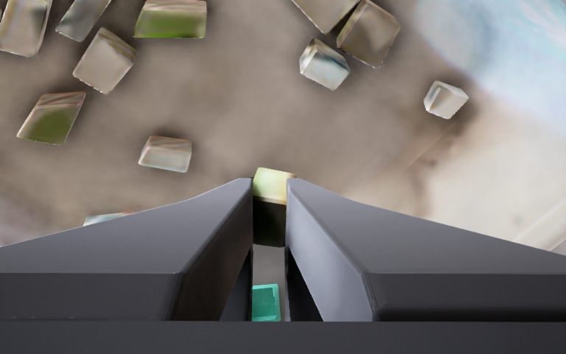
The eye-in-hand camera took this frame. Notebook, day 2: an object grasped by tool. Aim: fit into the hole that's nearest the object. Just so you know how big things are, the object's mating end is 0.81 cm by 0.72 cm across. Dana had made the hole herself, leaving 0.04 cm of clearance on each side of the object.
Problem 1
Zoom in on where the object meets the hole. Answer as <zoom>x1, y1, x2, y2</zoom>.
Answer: <zoom>140, 94, 400, 354</zoom>
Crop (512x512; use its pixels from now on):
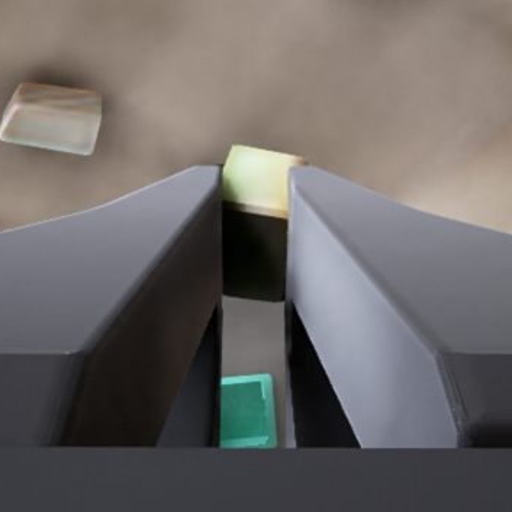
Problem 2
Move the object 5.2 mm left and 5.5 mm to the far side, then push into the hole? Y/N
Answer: No. That move goes the wrong way. Tilt the object's rear end 5 degrees left and 11 degrees to the far side, pivoting on its leading end. Twist it 15 degrees counterclockwise, as seen from its rear end. Shift the object 5.2 mm left and 5.5 mm to the near side. Then slide it straight in.
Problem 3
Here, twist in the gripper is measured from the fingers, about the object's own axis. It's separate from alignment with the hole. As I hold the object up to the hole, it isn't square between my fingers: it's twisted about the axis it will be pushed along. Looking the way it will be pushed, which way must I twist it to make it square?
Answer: Counterclockwise
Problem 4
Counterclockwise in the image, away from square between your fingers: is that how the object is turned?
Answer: No
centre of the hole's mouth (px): [224, 415]
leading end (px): [259, 271]
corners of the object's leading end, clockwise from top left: [236, 235], [300, 245], [285, 309], [217, 298]
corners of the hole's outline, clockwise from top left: [184, 388], [263, 379], [268, 444], [184, 453]
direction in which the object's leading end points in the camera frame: [-0.02, 0.71, 0.70]
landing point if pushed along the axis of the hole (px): [271, 369]
